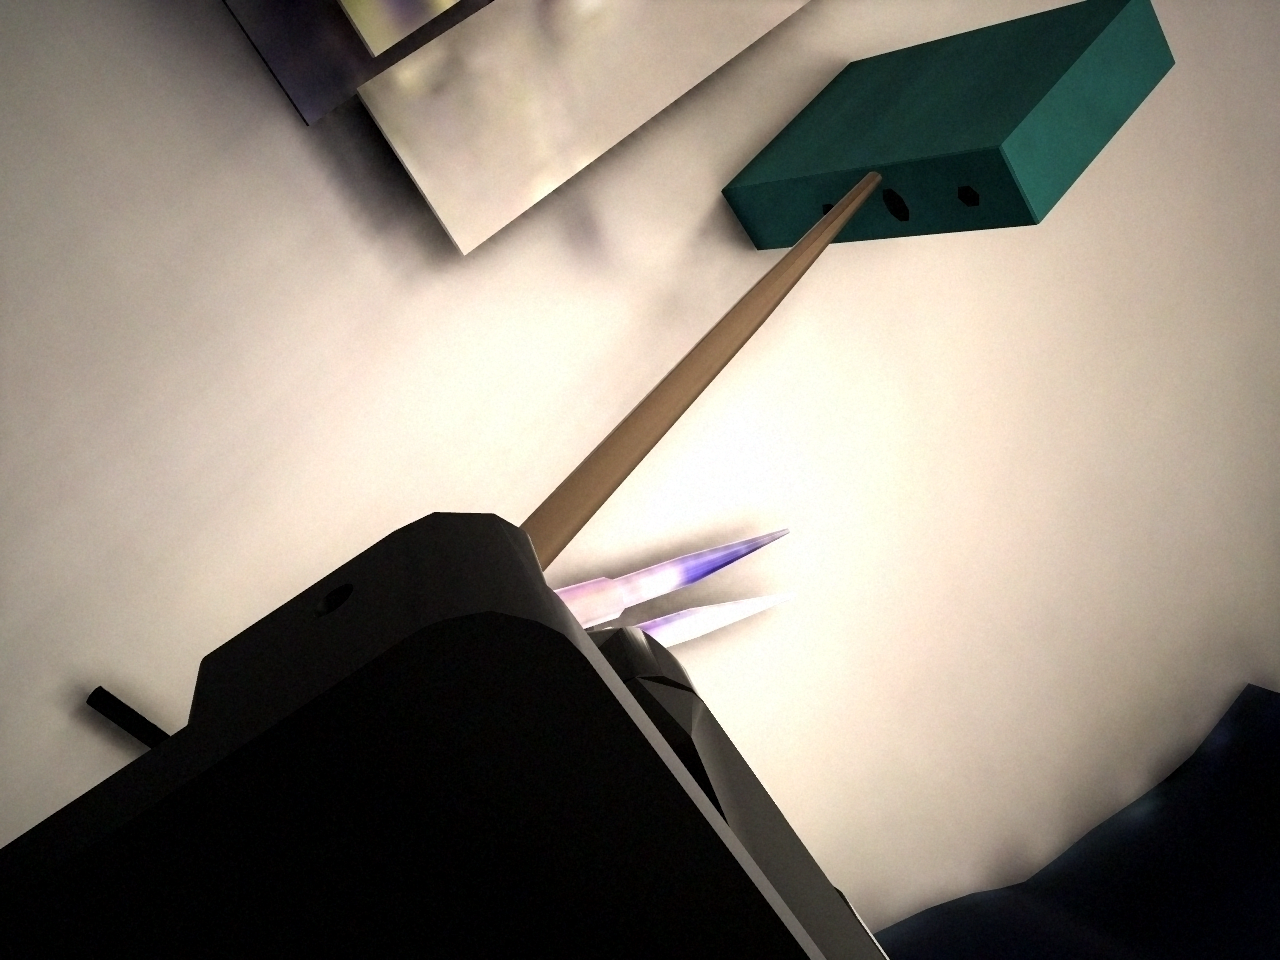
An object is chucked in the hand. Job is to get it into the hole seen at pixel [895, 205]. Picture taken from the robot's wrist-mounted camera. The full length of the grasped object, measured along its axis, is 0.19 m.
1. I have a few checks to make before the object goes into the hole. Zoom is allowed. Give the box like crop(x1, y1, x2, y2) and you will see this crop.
crop(720, 30, 990, 300)
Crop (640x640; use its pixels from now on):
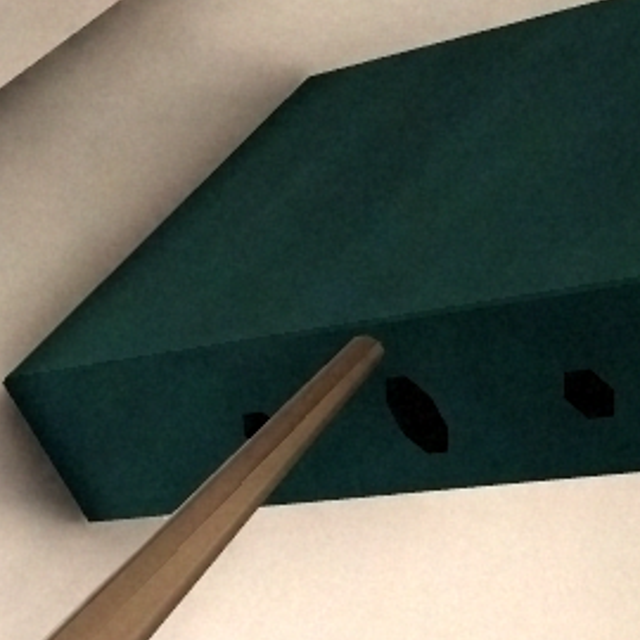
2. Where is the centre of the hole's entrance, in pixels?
(416, 415)
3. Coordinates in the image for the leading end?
(367, 348)
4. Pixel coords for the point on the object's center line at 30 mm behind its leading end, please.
(120, 616)
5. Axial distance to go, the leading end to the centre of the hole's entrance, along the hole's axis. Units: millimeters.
3.5 mm
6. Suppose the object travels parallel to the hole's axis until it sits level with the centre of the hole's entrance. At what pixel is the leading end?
(395, 319)
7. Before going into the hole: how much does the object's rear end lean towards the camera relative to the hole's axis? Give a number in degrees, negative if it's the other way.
1
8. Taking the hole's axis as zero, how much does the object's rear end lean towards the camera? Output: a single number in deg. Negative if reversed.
1
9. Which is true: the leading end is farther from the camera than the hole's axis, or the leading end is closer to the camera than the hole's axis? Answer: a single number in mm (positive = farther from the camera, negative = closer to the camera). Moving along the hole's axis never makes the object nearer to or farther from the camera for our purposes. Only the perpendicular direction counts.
-6.3
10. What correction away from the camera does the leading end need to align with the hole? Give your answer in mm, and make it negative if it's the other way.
6.3
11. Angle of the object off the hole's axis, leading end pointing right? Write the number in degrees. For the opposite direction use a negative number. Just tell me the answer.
0
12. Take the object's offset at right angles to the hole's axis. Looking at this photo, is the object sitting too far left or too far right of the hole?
It's sitting too far left.
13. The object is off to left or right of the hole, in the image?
Left
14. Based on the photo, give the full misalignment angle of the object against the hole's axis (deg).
1°
